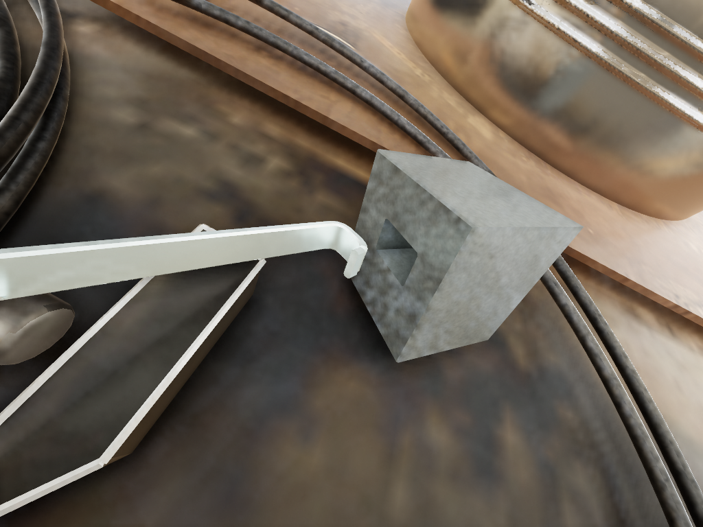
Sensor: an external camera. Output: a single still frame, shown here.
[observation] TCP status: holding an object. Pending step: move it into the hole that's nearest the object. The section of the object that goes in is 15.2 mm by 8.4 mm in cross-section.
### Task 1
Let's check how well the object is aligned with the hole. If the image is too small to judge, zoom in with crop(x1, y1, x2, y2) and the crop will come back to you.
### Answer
crop(60, 30, 460, 430)
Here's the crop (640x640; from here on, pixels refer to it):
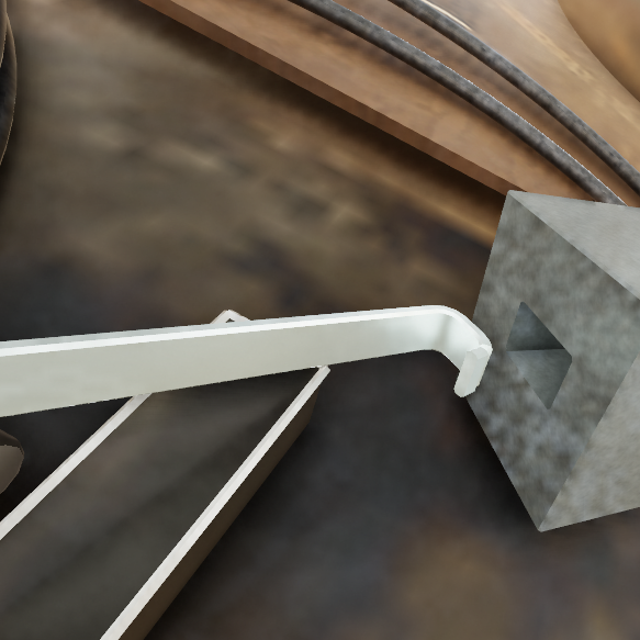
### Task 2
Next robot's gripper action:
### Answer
Tilt the object's rear end 6° toward the top of the picture and 14° further from the camera, pivoting on its leading end. Move the object 1.9 mm toward the bottom of the picture. Then slide it straight in.
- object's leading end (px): (470, 345)
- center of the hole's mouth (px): (534, 353)
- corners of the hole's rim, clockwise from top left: (521, 299), (573, 358), (548, 411), (504, 349)
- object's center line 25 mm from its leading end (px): (331, 368)
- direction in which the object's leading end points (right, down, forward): [0.76, -0.16, 0.62]
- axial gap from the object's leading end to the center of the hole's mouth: 13.2 mm
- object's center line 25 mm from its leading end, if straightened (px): (318, 350)
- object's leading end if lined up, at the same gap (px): (470, 356)
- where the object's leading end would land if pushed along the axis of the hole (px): (534, 343)
